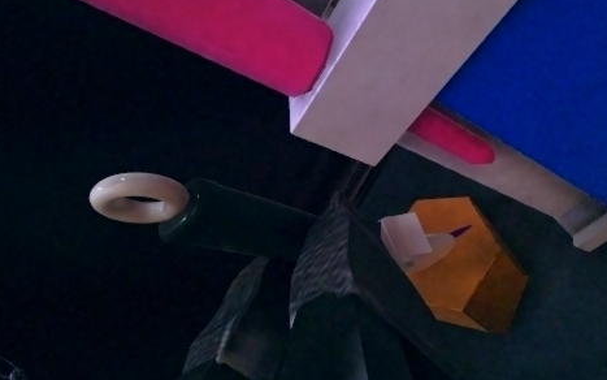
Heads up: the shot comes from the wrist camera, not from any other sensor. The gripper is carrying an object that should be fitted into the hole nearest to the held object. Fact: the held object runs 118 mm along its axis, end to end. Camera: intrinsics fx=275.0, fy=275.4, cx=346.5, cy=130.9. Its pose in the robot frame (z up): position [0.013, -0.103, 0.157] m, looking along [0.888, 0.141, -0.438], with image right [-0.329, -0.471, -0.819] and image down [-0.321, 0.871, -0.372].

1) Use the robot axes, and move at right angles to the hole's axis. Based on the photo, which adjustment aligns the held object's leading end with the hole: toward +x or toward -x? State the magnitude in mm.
14.1 mm +x
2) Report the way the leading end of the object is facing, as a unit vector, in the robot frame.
[0.28, 0.20, -0.94]
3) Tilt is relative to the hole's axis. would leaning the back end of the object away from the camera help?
yes
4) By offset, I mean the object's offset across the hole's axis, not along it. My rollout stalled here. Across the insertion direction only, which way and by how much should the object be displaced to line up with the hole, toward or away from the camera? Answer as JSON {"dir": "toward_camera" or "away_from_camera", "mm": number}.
{"dir": "away_from_camera", "mm": 12.7}
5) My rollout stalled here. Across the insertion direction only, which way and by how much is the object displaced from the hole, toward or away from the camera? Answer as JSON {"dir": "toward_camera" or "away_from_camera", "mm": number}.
{"dir": "toward_camera", "mm": 12.7}
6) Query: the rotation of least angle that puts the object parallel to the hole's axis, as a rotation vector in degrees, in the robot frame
[7, 15, 5]
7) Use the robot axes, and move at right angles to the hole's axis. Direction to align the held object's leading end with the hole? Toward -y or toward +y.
-y
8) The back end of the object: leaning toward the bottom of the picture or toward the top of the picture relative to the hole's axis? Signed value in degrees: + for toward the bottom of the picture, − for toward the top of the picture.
9
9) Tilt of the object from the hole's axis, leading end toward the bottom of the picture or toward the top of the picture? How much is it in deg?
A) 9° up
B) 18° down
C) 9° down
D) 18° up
A
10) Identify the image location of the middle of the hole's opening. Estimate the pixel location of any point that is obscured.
(434, 244)
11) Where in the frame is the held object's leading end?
(425, 266)
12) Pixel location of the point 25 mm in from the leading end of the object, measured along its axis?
(399, 260)
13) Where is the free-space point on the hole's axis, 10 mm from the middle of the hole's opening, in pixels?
(424, 235)
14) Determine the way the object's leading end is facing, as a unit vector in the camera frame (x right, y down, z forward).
[0.58, 0.43, 0.69]
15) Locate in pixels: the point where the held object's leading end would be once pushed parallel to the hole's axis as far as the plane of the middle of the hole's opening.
(440, 279)
